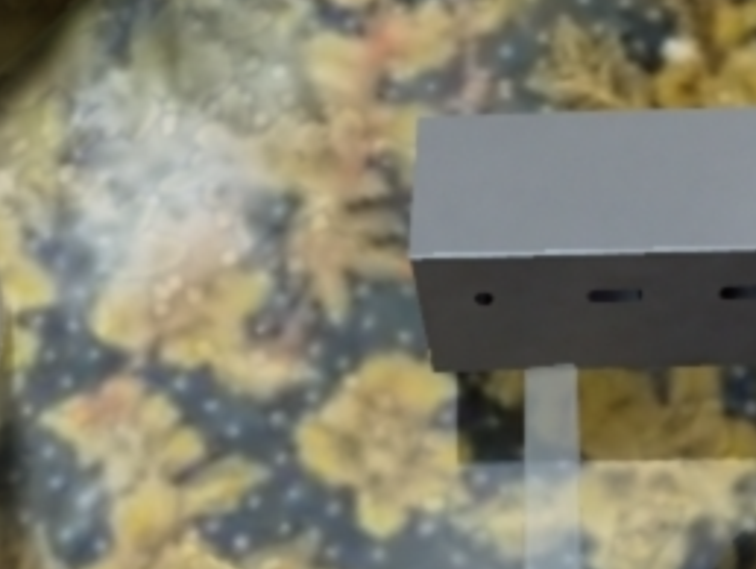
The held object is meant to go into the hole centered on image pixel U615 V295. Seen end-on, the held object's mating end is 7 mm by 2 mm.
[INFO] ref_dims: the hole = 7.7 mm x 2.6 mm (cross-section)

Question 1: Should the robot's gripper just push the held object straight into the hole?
Not yet. Roll the held object 9° clockwise, as seen from its tail end. Shift the held object 9 mm right. Then push it straight in.

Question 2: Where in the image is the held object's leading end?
(550, 368)

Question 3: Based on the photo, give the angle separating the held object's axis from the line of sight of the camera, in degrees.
55

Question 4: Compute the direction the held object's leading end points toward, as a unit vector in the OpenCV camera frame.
[-0.01, -0.89, 0.45]

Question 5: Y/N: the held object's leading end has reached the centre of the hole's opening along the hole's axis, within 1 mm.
No

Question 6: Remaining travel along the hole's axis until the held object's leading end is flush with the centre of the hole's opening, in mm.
12 mm

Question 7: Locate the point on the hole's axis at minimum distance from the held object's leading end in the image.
(618, 367)

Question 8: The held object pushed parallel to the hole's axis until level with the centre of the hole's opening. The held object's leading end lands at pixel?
(549, 296)
